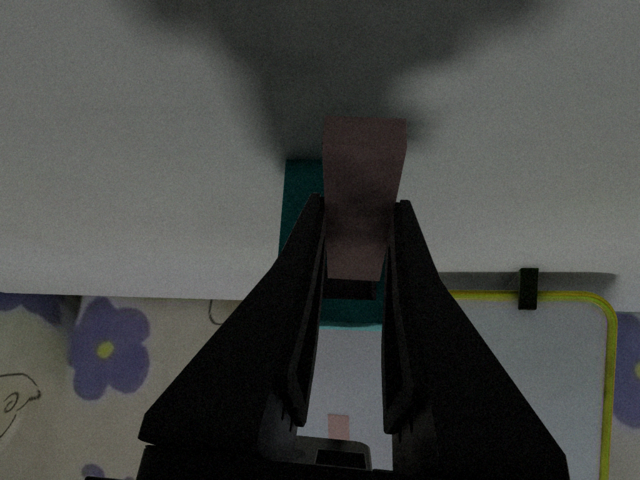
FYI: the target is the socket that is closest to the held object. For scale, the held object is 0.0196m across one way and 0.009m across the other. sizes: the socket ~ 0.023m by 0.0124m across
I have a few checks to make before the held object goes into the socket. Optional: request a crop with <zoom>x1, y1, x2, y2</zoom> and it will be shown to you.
<zoom>260, 140, 450, 330</zoom>
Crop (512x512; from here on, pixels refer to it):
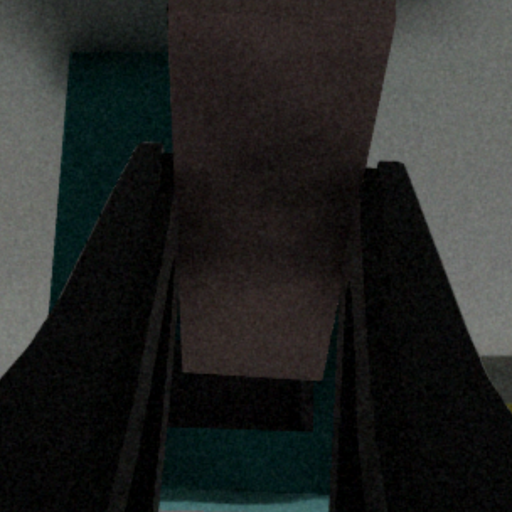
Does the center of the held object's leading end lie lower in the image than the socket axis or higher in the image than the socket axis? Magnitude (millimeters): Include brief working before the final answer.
Leading end at (253, 348), socket at (230, 384)
Gap along the axis ≈ 14.3 mm
Pushed straight in, it lands at (253, 372)
Its miss has a component of 12.5 px toward the top of the picture
Scale that way ≈ 6.36 px/mm
Offset = 12.5 / 6.36 = 2.0 mm
=> higher, 2.0 mm
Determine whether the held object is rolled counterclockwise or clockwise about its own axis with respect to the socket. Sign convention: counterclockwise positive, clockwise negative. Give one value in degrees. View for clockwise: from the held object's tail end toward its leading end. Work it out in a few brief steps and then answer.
Across its leading end, its midline runs from (184, 343) to (322, 352)
Matched to the socket, that would run from (184, 345) to (322, 350)
So it's rolled about 1° clockwise
=> -1
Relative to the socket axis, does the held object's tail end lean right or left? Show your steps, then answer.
Leading end at (253, 348)
50 mm back along its center line: (269, 146)
If it were straight, that would be at (253, 223)
The difference has a component of 18.2 px right
At about 9.58 px/mm, that's 18.2 / 9.58 = 1.9 mm
Its tail end leans asin(1.9 / 50) = 2° that way, so its leading end points left
=> right
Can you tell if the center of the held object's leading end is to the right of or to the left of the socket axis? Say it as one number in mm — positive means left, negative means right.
-3.6
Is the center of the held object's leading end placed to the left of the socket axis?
no
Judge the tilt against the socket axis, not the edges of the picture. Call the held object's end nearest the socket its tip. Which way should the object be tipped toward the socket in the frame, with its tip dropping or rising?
rising
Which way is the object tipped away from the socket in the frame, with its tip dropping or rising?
dropping
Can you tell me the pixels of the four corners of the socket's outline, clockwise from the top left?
(157, 343), (306, 347), (305, 427), (153, 422)
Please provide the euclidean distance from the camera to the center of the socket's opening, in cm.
18.6 cm
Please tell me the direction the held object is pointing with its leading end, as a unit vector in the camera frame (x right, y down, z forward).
[0.03, 0.48, 0.87]
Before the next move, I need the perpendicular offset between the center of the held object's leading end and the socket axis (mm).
4.1 mm
